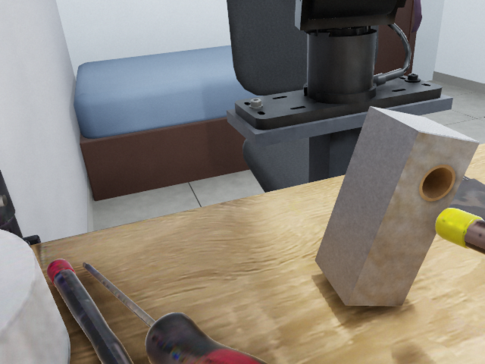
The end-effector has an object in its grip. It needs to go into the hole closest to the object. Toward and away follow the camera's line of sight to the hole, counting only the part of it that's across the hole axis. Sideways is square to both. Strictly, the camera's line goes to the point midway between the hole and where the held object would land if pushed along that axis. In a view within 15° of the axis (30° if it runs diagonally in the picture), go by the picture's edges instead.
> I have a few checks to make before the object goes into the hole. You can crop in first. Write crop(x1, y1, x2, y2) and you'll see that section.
crop(325, 120, 485, 280)
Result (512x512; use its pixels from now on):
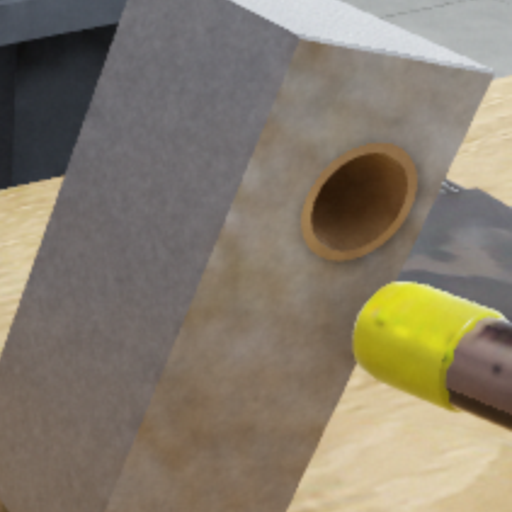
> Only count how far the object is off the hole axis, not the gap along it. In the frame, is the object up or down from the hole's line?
It's down from the line in the frame.
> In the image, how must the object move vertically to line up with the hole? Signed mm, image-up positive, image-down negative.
+9.0 mm
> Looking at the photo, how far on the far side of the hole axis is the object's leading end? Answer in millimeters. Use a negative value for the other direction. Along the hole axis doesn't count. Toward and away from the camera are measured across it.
-0.5
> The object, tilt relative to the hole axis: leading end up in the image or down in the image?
Down
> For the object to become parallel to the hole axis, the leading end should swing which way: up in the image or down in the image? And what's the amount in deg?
Up, 14 degrees
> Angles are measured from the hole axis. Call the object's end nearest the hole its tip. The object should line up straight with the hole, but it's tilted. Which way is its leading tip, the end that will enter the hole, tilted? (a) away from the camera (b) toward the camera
b
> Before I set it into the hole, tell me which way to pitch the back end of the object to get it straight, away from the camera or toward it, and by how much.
Toward the camera by 6°
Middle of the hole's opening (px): (359,203)
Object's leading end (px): (378,324)
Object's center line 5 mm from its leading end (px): (423,341)
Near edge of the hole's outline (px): (327,179)
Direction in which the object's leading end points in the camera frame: [-0.46, -0.26, 0.85]
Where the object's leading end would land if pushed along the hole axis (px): (301,267)
